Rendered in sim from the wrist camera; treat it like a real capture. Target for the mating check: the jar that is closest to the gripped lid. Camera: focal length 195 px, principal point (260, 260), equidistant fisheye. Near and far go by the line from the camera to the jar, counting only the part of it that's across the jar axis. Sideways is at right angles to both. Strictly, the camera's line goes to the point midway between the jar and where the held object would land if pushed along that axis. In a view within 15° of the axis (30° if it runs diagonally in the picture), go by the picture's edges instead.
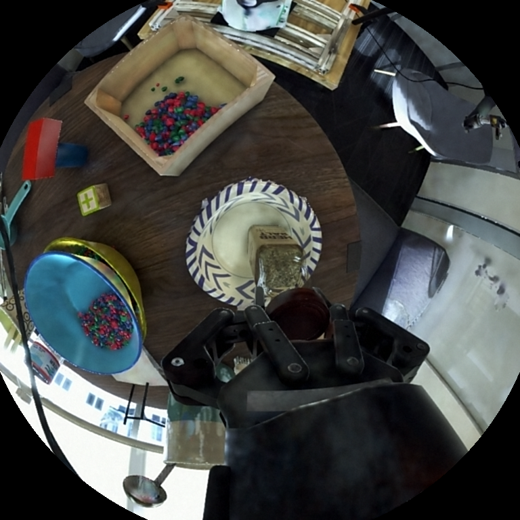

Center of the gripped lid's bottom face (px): (295, 313)
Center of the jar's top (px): (289, 285)
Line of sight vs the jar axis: 37°
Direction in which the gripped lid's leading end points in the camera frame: [-0.02, -0.42, 0.91]
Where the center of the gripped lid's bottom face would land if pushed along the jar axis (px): (286, 293)
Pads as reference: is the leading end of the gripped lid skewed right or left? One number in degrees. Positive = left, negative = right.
0
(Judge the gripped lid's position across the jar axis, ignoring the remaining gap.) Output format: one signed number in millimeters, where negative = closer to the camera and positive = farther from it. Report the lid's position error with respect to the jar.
5.6
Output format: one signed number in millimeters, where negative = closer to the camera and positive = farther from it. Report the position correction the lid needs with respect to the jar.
-5.6
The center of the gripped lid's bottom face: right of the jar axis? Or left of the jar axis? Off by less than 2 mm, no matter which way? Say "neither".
Left
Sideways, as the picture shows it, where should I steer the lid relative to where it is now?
Further right
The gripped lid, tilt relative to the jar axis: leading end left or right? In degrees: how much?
Right, 8°
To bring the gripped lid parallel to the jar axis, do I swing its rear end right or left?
Right
